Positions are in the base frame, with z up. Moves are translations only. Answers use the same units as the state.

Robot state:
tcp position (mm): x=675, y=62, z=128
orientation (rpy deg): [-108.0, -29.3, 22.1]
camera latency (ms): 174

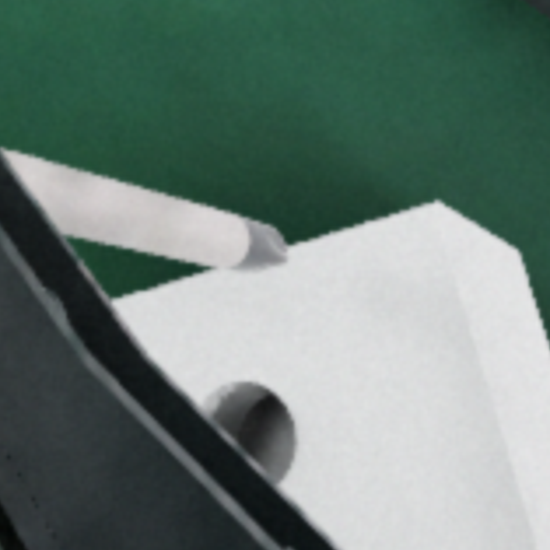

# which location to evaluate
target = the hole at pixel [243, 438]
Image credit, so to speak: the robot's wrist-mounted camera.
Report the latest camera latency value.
174 ms

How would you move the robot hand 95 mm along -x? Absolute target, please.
x=580, y=62, z=128
